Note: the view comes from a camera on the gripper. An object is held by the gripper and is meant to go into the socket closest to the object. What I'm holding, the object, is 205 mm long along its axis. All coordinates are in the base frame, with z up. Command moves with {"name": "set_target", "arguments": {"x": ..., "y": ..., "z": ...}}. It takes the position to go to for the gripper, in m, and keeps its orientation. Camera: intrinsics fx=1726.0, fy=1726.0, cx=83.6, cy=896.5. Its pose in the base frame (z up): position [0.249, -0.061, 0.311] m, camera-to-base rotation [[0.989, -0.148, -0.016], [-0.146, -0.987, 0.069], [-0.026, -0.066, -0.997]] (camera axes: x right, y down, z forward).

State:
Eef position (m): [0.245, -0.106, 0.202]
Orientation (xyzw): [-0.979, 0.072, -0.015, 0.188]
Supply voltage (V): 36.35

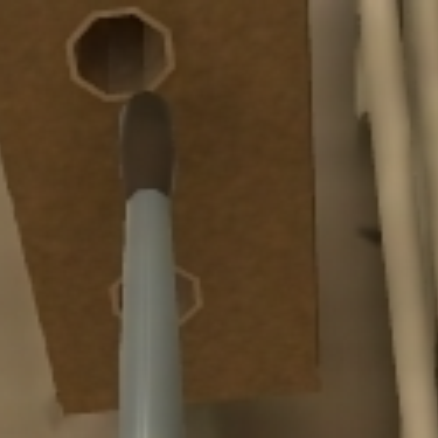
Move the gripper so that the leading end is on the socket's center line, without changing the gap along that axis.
{"name": "set_target", "arguments": {"x": 0.242, "y": -0.107, "z": 0.199}}

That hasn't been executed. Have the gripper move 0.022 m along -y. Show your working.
Now at [0.245, -0.106, 0.202]
Move by [0.000, -0.022, 0.000]
x: 0.245 + 0.000 = 0.245
y: -0.106 - 0.022 = -0.128
z: 0.202 + 0.000 = 0.202
=> {"name": "set_target", "arguments": {"x": 0.245, "y": -0.128, "z": 0.202}}

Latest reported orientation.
[-0.979, 0.072, -0.015, 0.188]
